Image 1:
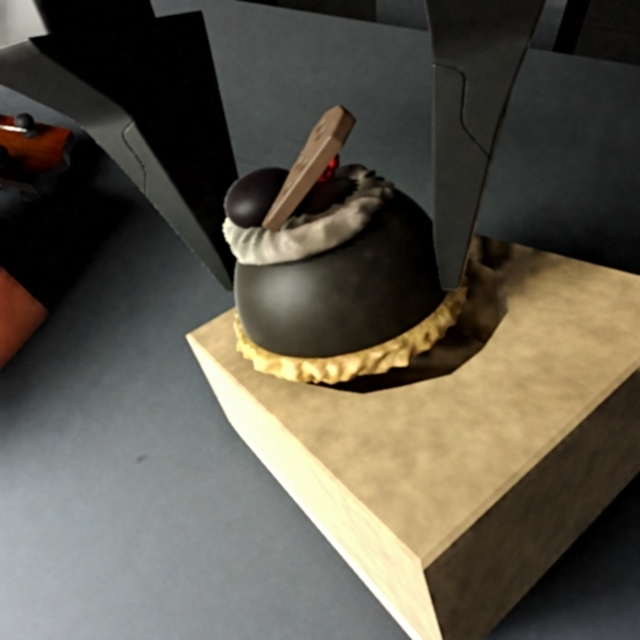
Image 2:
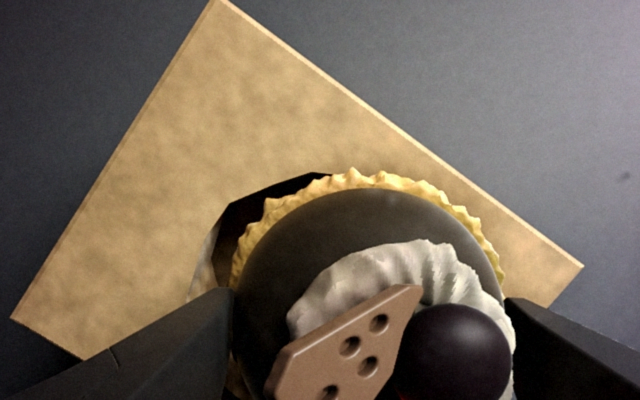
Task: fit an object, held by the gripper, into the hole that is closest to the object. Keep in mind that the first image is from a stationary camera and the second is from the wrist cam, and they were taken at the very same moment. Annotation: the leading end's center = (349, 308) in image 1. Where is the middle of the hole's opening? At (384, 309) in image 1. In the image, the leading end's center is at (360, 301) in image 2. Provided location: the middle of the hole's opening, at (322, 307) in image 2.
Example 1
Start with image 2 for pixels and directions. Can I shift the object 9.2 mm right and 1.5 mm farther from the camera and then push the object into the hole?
No. That move goes the wrong way. Move the object 9.2 mm left and 1.5 mm farther from the camera. Then push it straight in.
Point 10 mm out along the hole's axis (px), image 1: (377, 279)
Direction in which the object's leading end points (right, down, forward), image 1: [0.26, 0.79, 0.55]
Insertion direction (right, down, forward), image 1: [0.26, 0.80, 0.54]
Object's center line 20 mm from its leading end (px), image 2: (370, 343)
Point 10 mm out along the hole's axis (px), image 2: (323, 327)
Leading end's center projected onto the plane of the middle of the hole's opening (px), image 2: (359, 296)
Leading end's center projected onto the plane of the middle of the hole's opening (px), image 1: (351, 316)
